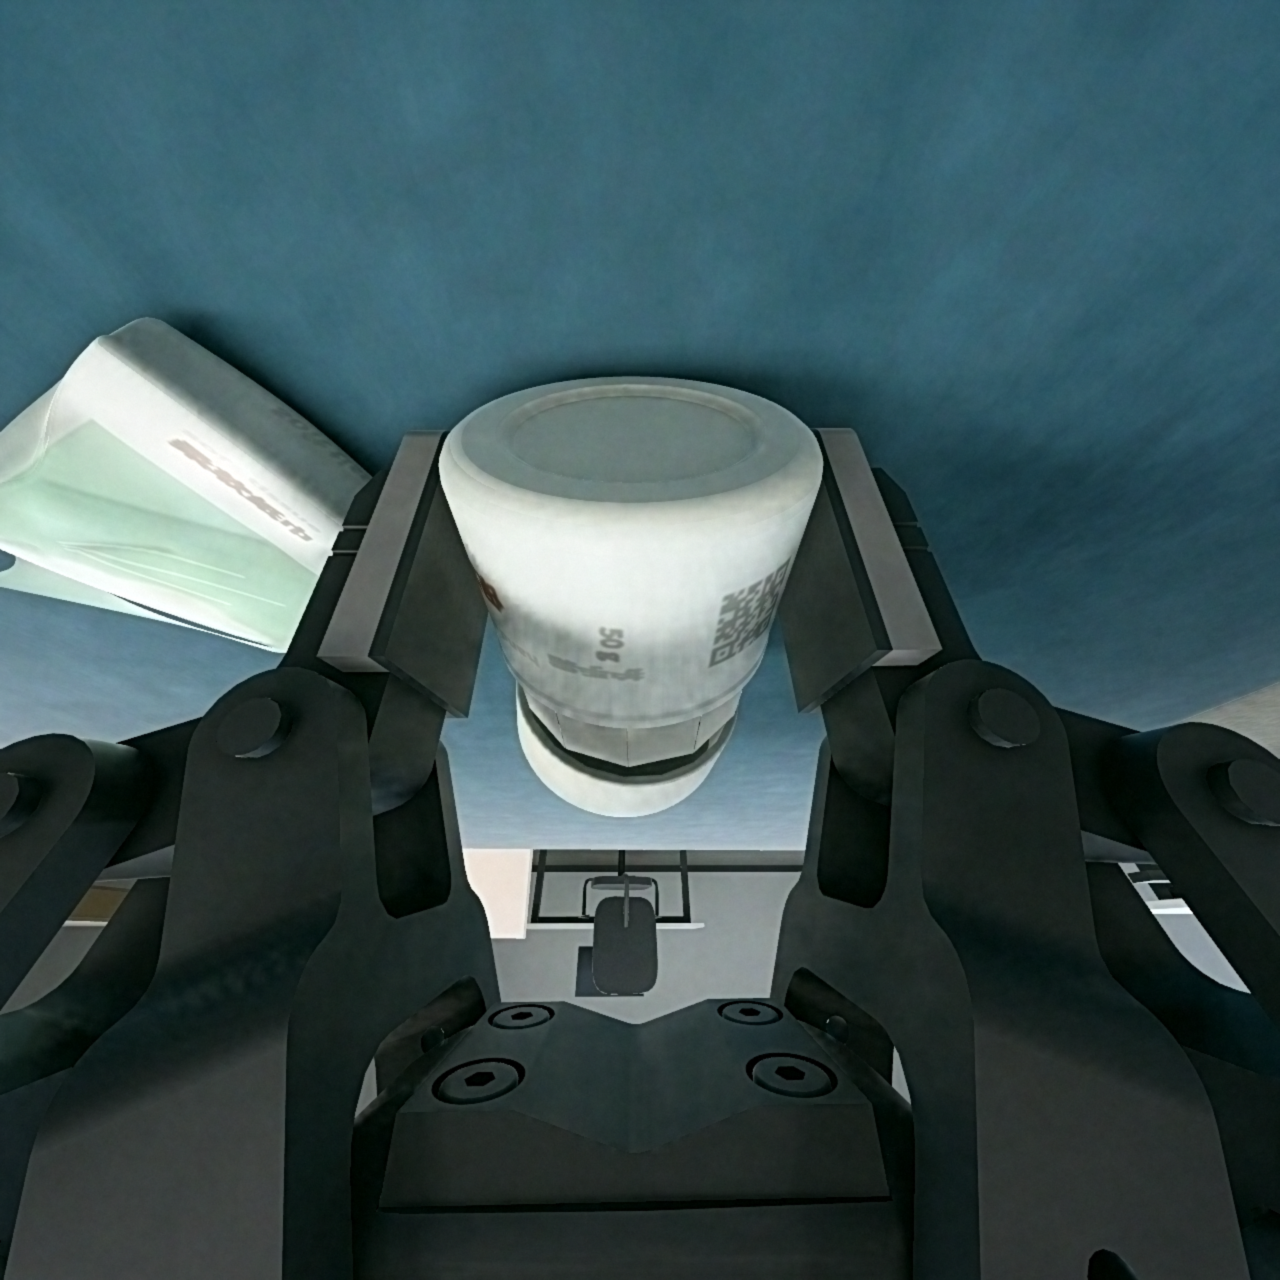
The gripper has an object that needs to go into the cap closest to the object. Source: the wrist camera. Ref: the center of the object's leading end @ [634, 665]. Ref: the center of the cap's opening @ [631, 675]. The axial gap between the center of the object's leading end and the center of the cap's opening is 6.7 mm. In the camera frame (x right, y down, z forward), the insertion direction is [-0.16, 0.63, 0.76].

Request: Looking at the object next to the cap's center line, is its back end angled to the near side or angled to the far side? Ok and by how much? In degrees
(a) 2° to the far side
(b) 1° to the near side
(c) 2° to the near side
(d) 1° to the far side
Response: a
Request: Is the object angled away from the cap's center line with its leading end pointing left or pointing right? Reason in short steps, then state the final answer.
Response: Leading end at [634, 665]
30 mm back along its center line: [633, 548]
If it were straight, that would be at [661, 556]
The difference has a component of 30.2 px left
At about 6.16 px/mm, that's 30.2 / 6.16 = 4.9 mm
Its back end leans asin(4.9 / 30) = 9° that way, so its leading end points right
So: right
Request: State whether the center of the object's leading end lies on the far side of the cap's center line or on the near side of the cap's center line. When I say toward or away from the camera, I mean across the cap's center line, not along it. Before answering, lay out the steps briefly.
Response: Leading end at [634, 665], cap at [631, 675]
Gap along the axis ≈ 6.7 mm
Pushed straight in, it lands at [630, 682]
Its miss has a component of 6.9 px to the near side
Scale that way ≈ 3.54 px/mm
Offset = 6.9 / 3.54 = 1.9 mm
So: near side
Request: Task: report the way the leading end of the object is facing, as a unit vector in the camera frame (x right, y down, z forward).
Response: [0.00, 0.68, 0.73]
